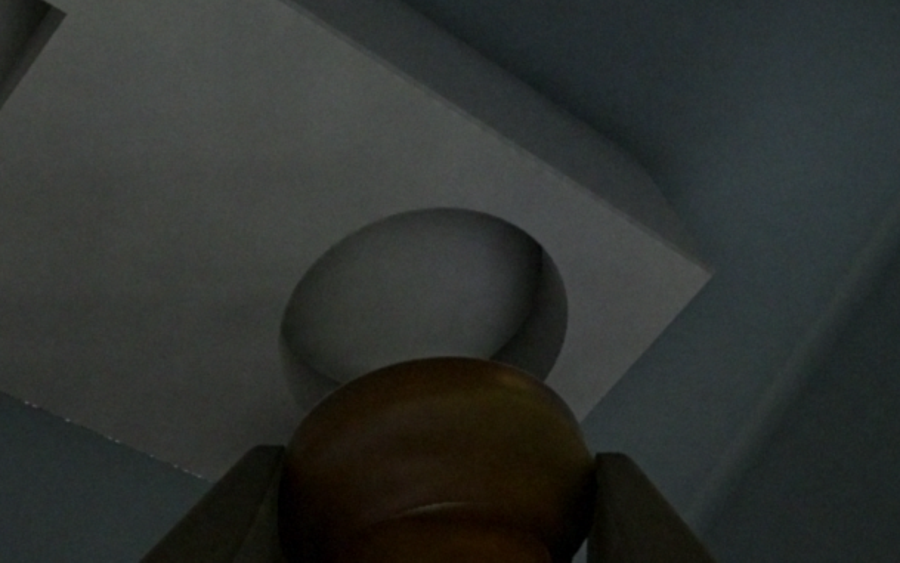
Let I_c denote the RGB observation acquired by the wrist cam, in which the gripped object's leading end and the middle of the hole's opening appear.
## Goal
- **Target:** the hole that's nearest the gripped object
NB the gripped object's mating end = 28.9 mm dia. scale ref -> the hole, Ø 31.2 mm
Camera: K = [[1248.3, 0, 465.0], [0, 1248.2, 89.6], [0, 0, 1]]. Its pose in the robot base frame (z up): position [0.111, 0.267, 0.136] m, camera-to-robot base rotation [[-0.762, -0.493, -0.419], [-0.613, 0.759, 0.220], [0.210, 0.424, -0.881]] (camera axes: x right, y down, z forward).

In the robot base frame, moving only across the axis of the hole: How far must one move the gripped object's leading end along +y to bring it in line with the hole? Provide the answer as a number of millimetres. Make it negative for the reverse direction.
-1.9
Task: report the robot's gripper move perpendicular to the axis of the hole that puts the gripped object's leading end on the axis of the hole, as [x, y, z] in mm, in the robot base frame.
[-2.2, -1.9, 0.0]
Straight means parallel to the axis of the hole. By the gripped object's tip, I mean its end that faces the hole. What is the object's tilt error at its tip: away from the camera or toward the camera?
The tip is off by 6° toward the camera.
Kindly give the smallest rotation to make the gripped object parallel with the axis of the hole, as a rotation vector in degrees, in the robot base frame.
[9, 1, 0]
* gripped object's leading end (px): (432, 461)
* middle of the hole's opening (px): (426, 334)
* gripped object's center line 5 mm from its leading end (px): (438, 506)
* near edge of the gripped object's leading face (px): (399, 356)
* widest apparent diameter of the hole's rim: 295 px
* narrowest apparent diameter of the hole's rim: 235 px
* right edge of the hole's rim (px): (566, 291)
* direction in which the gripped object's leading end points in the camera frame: [-0.12, -0.55, 0.83]
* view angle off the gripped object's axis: 50 degrees
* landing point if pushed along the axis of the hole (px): (399, 339)
